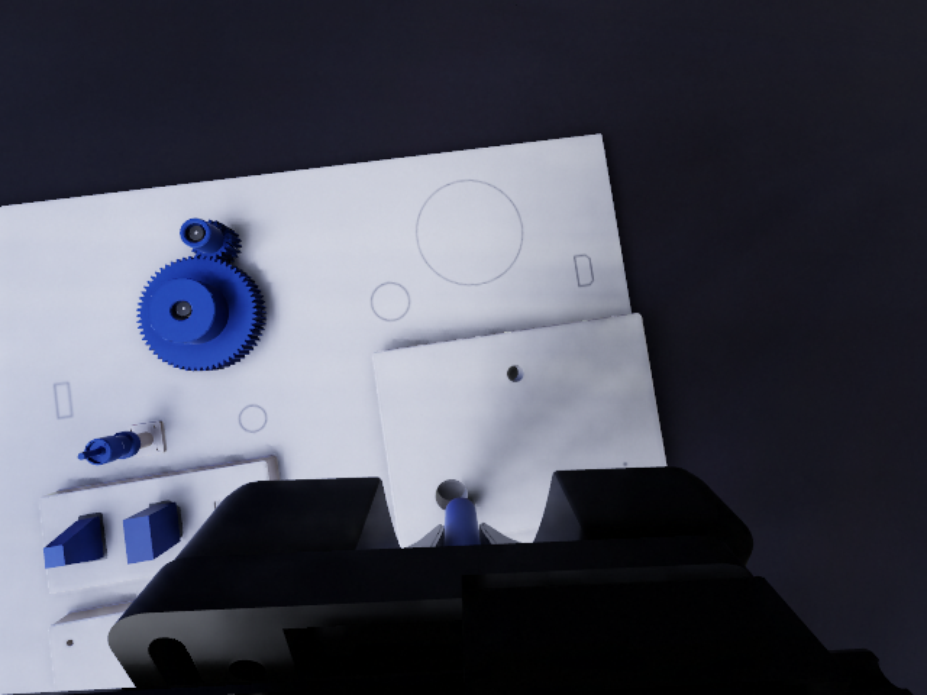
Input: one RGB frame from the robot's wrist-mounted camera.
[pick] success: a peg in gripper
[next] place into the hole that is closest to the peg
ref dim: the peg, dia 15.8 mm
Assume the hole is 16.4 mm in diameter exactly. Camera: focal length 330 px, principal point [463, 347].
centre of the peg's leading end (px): [460, 512]
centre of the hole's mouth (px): [451, 495]
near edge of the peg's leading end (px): [459, 496]
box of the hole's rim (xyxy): [435, 479, 467, 511]
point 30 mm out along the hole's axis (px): [451, 523]
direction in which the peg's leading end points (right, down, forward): [-0.03, 0.04, 1.00]
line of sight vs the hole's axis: 22°
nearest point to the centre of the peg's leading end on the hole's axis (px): [451, 501]
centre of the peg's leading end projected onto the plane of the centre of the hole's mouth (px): [460, 506]

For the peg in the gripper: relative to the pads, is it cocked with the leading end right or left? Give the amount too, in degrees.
0°

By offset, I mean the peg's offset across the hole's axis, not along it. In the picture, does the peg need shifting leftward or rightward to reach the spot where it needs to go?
It needs shifting leftward.

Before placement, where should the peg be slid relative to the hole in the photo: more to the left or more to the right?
It should be slid more to the left.

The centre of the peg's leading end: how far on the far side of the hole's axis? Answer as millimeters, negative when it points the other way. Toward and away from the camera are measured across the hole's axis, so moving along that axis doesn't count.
6

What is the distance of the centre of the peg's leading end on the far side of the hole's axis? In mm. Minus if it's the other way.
6
